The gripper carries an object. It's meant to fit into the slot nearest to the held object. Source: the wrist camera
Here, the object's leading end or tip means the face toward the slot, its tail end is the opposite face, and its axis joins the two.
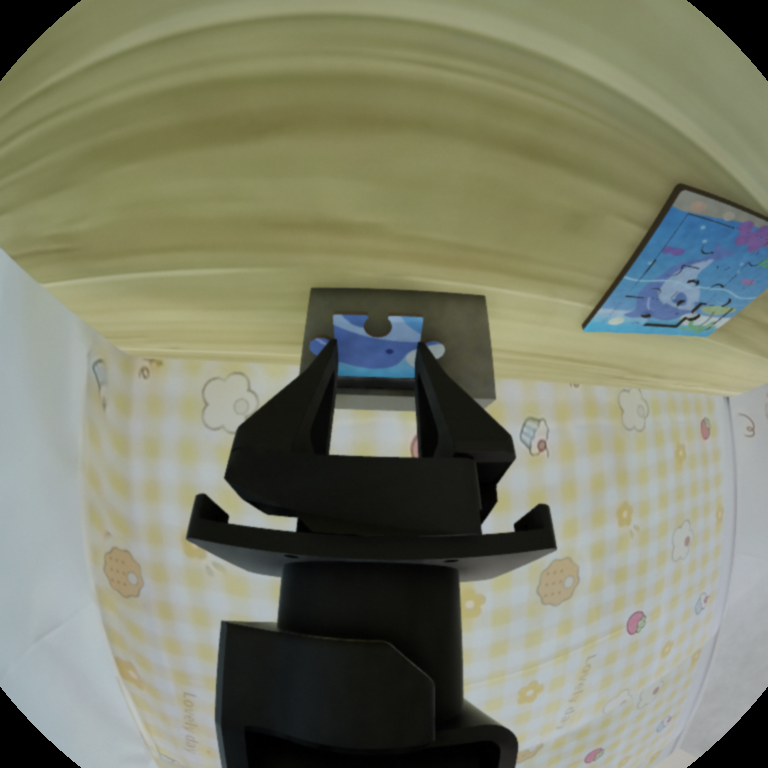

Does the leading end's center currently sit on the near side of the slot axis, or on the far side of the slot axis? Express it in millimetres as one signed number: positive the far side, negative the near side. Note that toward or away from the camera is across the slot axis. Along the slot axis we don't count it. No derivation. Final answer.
1.7

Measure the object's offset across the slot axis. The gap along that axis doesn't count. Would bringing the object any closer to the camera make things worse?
No

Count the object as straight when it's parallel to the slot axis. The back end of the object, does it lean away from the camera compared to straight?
Yes

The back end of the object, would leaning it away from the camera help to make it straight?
No
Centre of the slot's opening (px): [382, 383]
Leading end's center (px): [376, 375]
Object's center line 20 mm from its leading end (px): [377, 346]
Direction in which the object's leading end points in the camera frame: [-0.04, 0.67, 0.75]
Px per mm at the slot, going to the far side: 1.8
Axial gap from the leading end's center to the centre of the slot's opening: 7.8 mm
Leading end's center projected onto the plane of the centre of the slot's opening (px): [376, 380]
